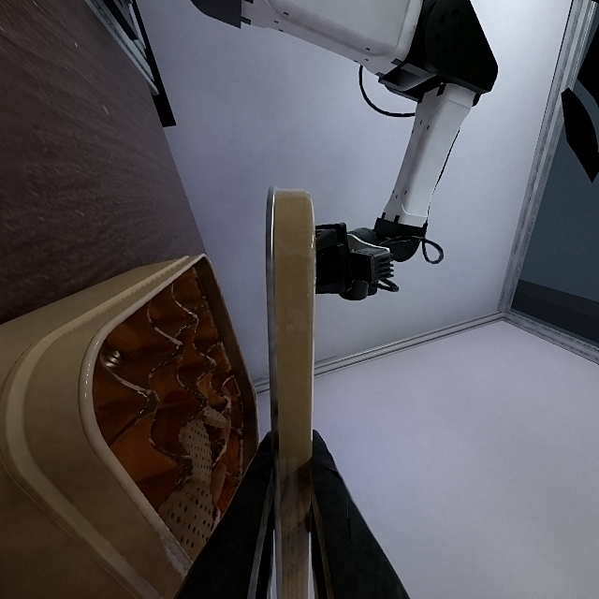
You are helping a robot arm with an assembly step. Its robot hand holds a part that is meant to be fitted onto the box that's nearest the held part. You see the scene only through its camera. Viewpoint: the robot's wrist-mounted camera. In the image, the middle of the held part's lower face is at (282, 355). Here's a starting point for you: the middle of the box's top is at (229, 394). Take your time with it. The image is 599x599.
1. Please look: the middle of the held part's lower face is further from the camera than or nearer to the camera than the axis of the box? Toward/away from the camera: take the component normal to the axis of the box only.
nearer
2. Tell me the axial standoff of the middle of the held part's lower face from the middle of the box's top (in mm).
43.2 mm
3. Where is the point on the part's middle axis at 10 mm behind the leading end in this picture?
(296, 354)
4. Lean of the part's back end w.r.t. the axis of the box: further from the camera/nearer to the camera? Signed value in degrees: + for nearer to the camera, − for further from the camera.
2
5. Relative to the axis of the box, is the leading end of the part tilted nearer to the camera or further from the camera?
further
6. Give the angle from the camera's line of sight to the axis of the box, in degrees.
76°
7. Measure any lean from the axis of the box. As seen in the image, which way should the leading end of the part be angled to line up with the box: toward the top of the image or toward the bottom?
bottom
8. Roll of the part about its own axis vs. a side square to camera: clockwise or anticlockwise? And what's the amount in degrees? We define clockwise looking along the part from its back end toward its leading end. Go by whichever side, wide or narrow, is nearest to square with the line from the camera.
anticlockwise, 28°
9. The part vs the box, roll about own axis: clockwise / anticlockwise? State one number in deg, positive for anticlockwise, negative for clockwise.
-7
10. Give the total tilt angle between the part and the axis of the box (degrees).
15°
